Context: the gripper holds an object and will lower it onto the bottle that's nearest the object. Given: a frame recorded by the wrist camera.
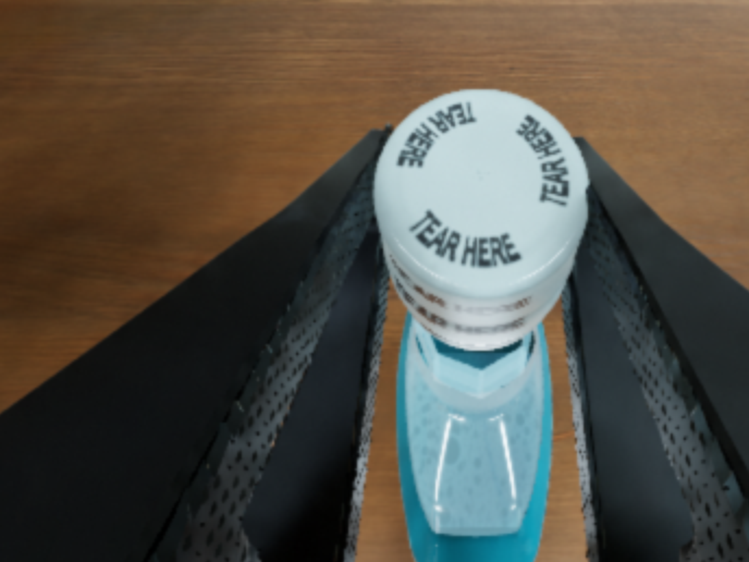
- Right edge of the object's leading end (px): [561, 257]
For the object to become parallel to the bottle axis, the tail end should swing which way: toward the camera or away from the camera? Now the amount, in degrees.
Away, 11°
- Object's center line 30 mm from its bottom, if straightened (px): [482, 149]
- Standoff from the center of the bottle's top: 20.9 mm
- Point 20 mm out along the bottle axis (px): [478, 256]
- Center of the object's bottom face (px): [478, 252]
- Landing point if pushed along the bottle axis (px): [475, 303]
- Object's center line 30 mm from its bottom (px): [481, 182]
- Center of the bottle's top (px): [476, 305]
